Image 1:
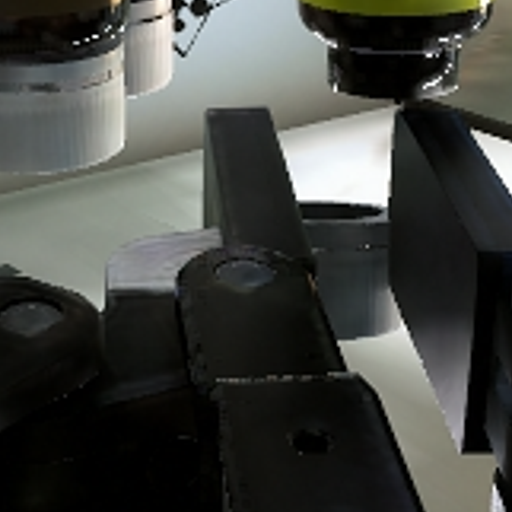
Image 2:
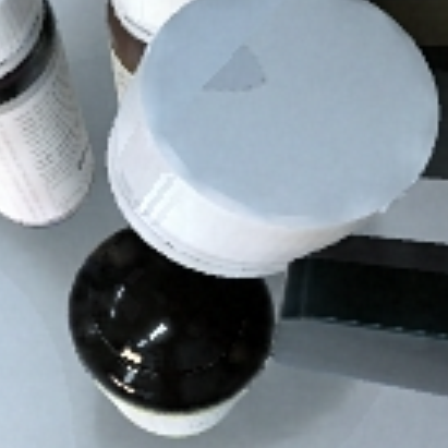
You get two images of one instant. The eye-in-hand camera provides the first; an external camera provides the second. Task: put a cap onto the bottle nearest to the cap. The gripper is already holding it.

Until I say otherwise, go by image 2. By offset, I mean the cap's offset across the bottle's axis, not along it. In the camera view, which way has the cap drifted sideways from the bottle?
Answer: To the right
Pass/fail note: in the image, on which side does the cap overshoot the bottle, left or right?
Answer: Right
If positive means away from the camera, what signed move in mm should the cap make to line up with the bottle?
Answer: -9.6 mm
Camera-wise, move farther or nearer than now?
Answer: Nearer
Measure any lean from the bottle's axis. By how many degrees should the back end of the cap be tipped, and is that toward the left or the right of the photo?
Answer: 13.4°, toward the left.
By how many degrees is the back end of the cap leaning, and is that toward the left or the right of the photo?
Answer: 13.4°, toward the right.
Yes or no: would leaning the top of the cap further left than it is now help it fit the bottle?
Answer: yes
